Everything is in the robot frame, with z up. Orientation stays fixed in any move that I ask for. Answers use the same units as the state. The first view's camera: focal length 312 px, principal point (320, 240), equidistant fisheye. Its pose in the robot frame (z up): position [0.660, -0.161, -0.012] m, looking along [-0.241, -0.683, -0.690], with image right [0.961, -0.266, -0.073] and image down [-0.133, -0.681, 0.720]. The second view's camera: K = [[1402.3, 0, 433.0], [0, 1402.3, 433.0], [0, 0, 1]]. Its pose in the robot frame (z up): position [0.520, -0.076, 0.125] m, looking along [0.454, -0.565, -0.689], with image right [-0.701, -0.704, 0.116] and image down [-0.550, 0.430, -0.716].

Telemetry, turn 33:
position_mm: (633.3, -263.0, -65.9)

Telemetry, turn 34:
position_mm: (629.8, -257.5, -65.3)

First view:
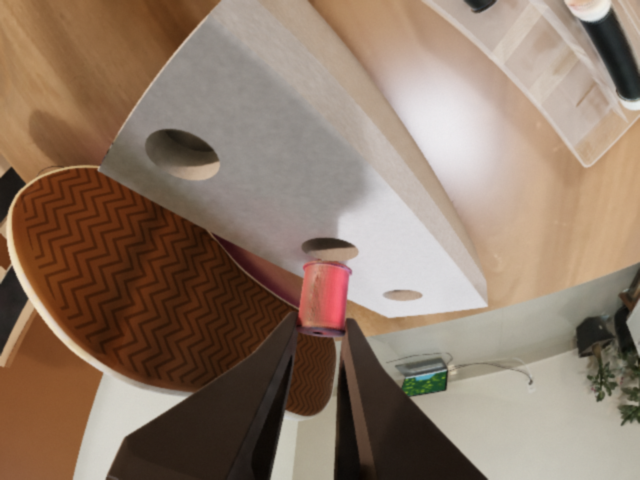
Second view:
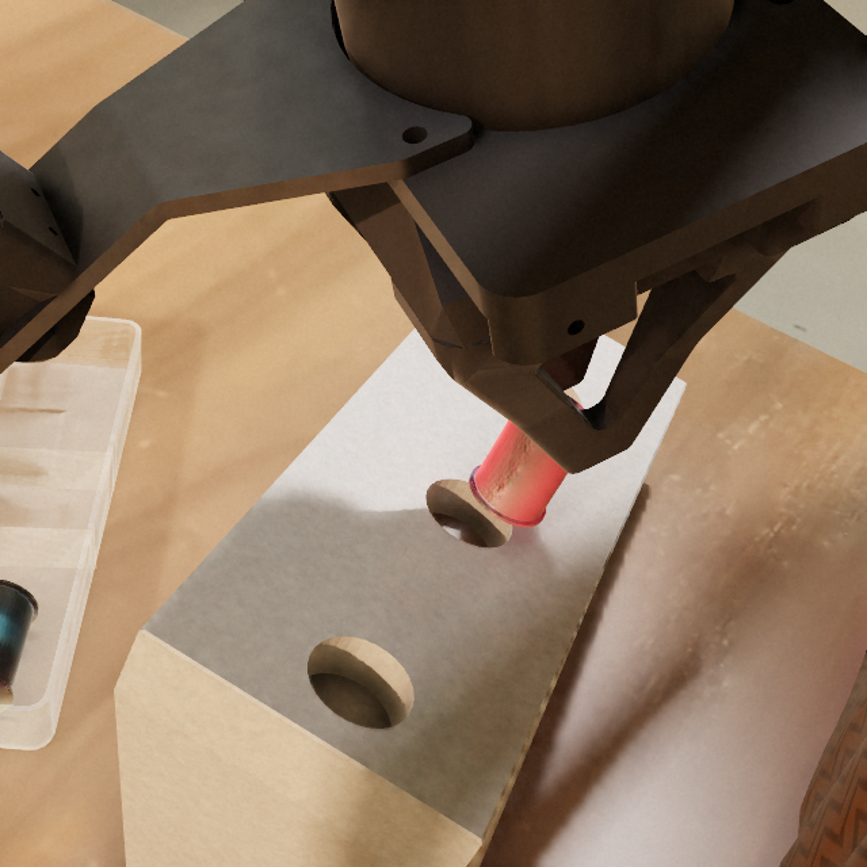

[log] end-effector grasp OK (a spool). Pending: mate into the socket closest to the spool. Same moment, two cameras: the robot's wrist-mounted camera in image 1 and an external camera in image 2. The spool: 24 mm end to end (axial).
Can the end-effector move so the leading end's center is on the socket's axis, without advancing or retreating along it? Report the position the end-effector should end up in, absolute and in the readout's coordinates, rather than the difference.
(632.0, -250.7, -63.0)
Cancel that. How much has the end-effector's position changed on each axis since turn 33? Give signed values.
(-3.5, 5.5, 0.6)
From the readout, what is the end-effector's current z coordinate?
-65.3 mm
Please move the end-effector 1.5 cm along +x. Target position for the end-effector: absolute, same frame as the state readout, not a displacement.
(644.8, -257.5, -65.3)
